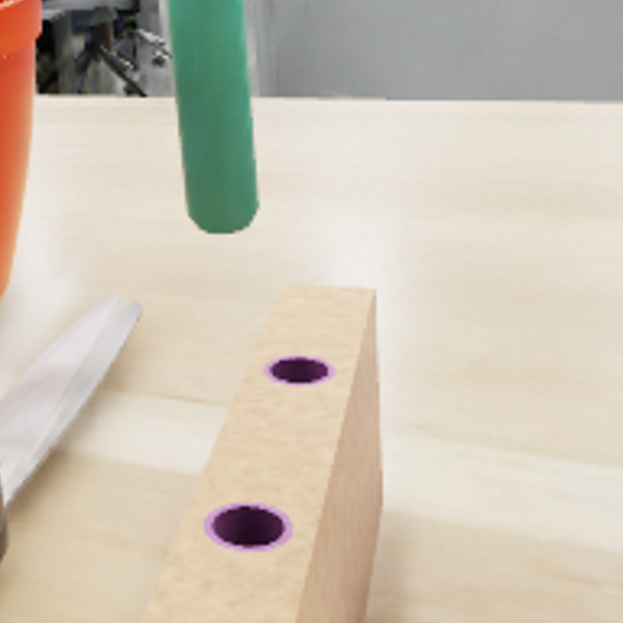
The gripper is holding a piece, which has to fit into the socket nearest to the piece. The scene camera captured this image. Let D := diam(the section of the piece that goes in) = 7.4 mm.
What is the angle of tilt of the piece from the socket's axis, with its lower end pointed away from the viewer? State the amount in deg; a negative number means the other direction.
3.7

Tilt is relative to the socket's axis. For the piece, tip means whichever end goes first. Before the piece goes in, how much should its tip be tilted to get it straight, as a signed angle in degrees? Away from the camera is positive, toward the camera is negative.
-3.7°

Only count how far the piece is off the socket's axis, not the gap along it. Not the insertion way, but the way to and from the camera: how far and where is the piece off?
3 mm too close to the camera

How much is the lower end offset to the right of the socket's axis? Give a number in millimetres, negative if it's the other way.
0

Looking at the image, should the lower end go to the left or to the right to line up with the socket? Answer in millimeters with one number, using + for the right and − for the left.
0
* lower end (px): [223, 223]
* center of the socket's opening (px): [248, 526]
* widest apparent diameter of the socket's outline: 74 px
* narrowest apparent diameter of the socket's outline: 41 px
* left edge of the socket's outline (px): [211, 525]
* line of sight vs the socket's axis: 57.2°
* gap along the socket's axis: 37 mm
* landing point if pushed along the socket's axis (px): [245, 540]
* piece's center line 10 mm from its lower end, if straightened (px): [217, 130]
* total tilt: 3.8°
